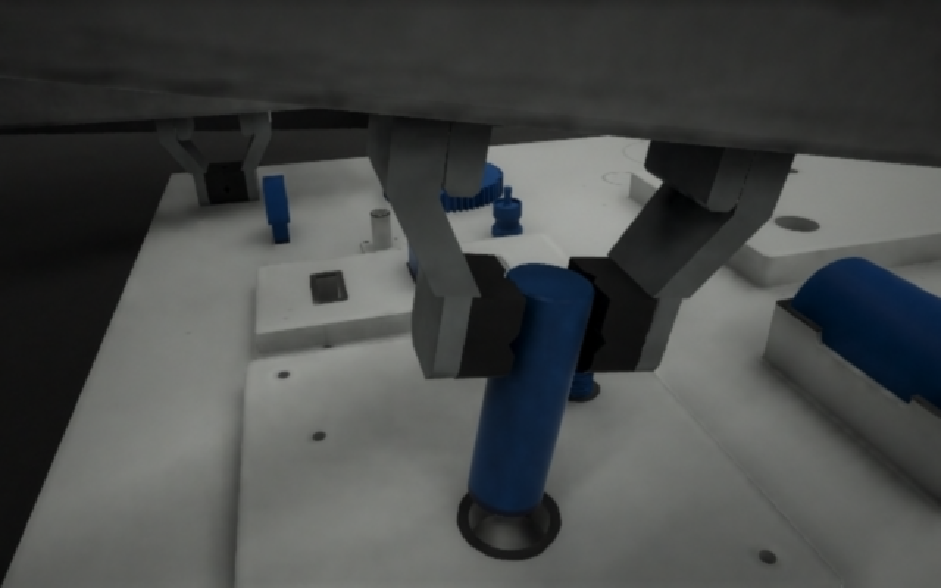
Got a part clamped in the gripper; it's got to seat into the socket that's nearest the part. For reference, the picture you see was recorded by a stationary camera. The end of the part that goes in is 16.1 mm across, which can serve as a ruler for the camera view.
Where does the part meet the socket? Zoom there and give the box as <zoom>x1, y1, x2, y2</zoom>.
<zoom>350, 228, 710, 588</zoom>
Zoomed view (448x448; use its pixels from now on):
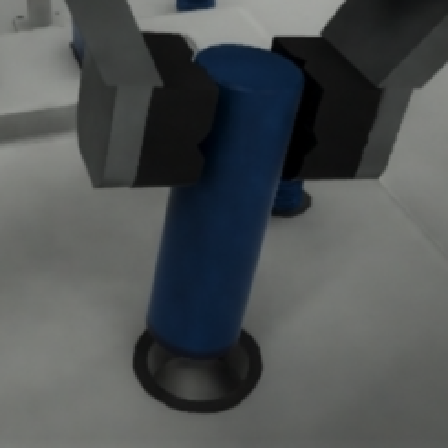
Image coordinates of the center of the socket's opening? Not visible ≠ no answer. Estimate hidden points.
(198, 359)
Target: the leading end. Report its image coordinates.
(192, 327)
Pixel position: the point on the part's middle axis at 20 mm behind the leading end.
(212, 232)
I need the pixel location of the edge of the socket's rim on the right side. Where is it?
(249, 361)
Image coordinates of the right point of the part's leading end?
(238, 334)
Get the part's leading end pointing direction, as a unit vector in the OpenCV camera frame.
[-0.14, 0.89, 0.43]
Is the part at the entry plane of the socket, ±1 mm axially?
No
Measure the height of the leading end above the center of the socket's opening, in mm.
4
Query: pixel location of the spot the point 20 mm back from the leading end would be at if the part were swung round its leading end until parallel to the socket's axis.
(193, 234)
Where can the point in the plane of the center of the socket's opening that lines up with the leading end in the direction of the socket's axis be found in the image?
(191, 346)
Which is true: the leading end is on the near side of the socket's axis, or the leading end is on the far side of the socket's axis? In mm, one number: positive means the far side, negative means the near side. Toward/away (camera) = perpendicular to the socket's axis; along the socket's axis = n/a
3
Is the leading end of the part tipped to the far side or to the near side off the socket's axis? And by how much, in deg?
3.0 degrees to the near side
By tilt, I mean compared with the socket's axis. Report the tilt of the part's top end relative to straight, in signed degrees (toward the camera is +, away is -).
-3.0°
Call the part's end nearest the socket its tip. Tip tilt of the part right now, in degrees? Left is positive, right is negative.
+8.6°
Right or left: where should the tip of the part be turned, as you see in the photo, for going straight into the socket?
right
